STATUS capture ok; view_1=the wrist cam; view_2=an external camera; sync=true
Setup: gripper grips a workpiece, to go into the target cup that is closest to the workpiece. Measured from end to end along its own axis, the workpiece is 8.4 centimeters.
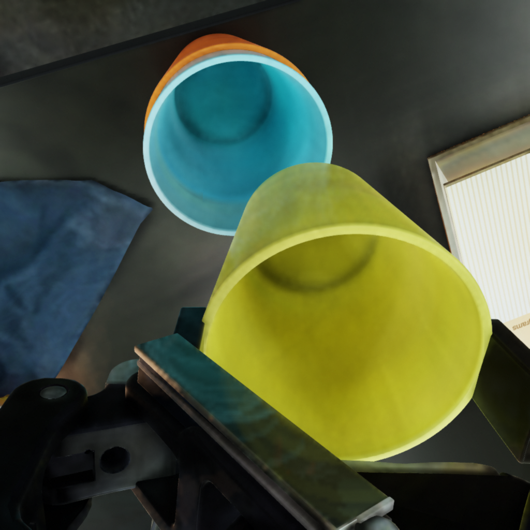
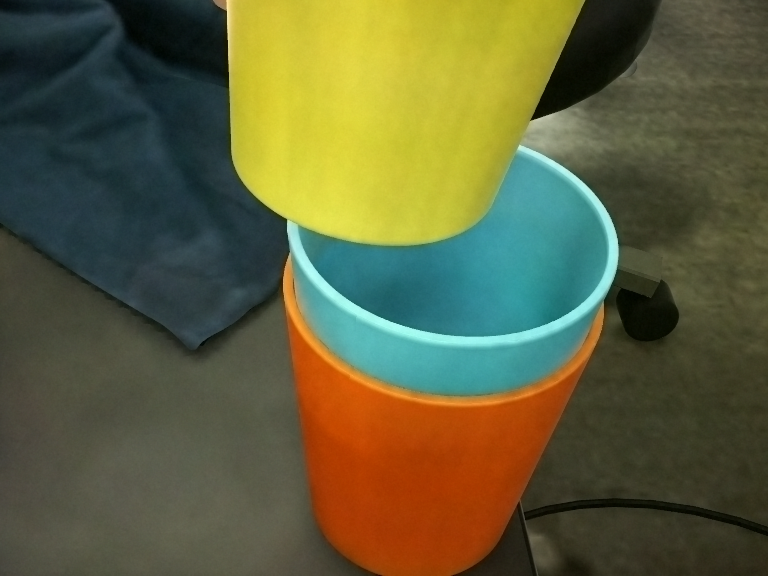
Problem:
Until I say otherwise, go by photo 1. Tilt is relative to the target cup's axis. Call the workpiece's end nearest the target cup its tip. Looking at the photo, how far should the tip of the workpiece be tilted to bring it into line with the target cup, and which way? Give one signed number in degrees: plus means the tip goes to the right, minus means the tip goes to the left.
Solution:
-5°
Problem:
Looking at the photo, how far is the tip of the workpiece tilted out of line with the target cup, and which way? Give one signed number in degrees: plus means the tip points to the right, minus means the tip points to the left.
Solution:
5°
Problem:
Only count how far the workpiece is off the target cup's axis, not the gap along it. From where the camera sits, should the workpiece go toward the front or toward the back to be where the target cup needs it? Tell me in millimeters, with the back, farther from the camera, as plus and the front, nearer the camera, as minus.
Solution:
-28 mm
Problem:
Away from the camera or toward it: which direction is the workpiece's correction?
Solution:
Toward the camera.
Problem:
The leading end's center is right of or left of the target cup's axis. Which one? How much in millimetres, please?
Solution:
Right, 16 mm
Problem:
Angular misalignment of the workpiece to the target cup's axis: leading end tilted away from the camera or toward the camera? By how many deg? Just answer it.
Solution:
Away, 6°
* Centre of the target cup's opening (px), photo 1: x=240, y=153
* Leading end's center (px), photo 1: x=311, y=229
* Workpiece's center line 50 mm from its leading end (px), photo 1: x=327, y=295
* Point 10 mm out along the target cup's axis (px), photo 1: x=242, y=162
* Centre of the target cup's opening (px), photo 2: x=453, y=226
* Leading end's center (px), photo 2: x=363, y=172
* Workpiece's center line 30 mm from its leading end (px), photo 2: x=389, y=44
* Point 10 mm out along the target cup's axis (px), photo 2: x=459, y=193
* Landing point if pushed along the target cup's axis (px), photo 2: x=352, y=281
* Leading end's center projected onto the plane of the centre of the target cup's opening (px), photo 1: x=296, y=195
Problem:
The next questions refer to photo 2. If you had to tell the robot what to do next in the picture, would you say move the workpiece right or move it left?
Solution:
I'd say move it right.
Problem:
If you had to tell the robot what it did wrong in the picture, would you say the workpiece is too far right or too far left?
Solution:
I'd say it's too far left.
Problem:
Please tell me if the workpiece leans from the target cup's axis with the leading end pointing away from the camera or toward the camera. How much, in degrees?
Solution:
Toward, 6°
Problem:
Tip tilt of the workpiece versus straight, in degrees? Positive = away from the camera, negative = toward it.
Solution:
-6°
